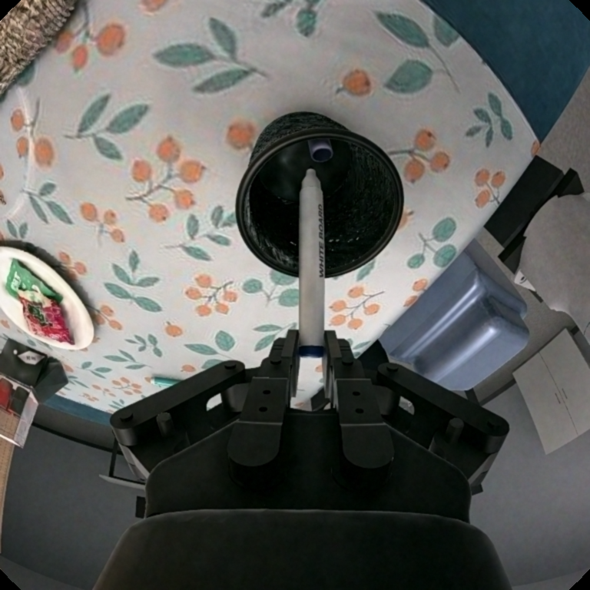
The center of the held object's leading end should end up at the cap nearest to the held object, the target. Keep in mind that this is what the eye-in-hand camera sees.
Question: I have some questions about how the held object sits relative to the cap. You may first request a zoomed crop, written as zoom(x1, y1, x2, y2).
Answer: zoom(250, 130, 350, 230)
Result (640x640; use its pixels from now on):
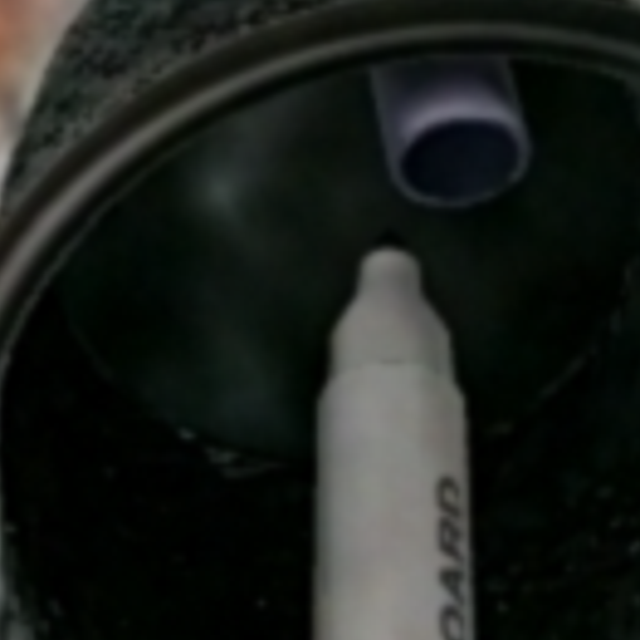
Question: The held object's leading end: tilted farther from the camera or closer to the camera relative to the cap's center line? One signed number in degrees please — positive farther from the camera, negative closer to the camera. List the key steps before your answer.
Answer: If it were straight, the held object would be seen about 51° from end-on
It's seen about 46° from end-on
Its tail end leans 51 - 46 = 5° closer to the camera, so its leading end points farther from the camera
So: 5
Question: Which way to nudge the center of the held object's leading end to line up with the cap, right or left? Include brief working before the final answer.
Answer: Leading end at [388, 231], cap at [460, 161]
Gap along the axis ≈ 3.1 mm
Pushed straight in, it lands at [384, 211]
Its miss has a component of 84.7 px left
Scale that way ≈ 8.84 px/mm
Offset = 84.7 / 8.84 = 9.6 mm
So: Right
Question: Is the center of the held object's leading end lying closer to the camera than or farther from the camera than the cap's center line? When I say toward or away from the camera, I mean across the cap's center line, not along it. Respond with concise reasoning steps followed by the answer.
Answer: Leading end at [388, 231], cap at [460, 161]
Gap along the axis ≈ 3.1 mm
Pushed straight in, it lands at [384, 211]
Its miss has a component of 34.2 px farther from the camera
Scale that way ≈ 5.56 px/mm
Offset = 34.2 / 5.56 = 6.2 mm
So: Farther
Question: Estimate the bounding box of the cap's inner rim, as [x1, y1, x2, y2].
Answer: [401, 121, 520, 200]
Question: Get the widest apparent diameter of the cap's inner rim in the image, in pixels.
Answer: 121
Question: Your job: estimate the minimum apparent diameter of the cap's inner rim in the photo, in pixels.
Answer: 77
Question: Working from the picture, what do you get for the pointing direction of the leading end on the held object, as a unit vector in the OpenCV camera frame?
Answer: [0.02, -0.95, 0.30]
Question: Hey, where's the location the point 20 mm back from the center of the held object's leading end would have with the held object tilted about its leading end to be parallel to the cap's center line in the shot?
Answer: [415, 370]
